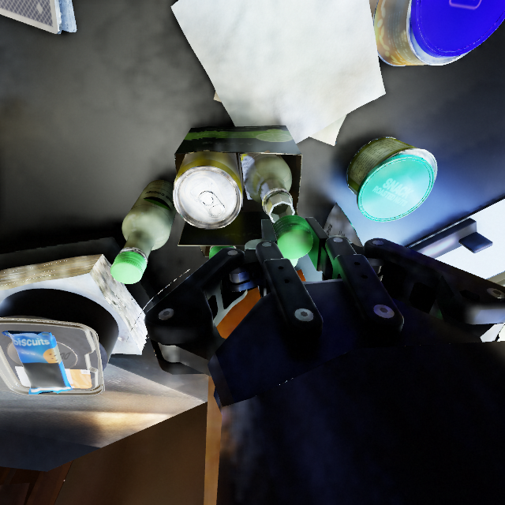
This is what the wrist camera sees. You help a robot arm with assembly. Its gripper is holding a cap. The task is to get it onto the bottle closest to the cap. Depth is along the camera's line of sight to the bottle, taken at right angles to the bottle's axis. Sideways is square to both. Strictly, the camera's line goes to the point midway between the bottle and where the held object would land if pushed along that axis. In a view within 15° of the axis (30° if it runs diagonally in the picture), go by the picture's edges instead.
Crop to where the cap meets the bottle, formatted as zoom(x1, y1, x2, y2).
zoom(230, 170, 330, 270)
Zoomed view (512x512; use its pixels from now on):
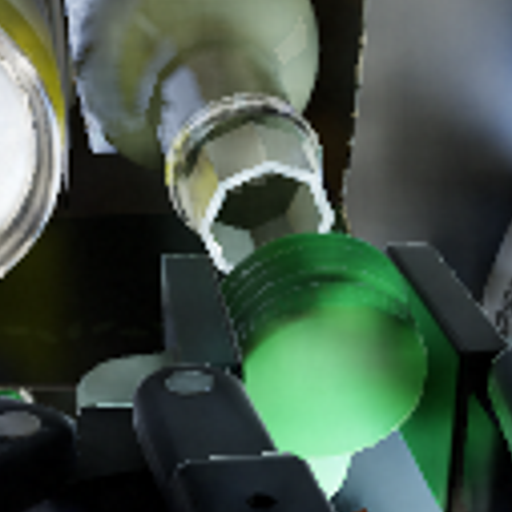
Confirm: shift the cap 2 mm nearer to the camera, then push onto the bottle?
No. That move goes the wrong way. Swing the cap's back end 4 deg to the right and 3 deg nearer to the camera, pivoting on its leading end. Move the cap 2 mm further from the camera. Then guide it straight on.
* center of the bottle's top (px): (266, 224)
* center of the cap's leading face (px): (304, 307)
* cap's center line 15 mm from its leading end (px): (324, 378)
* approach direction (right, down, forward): [-0.10, -0.60, 0.79]
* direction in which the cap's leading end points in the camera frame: [-0.05, -0.66, 0.75]
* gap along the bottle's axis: 27 mm
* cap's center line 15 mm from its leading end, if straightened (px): (331, 371)
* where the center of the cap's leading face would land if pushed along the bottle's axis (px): (263, 211)
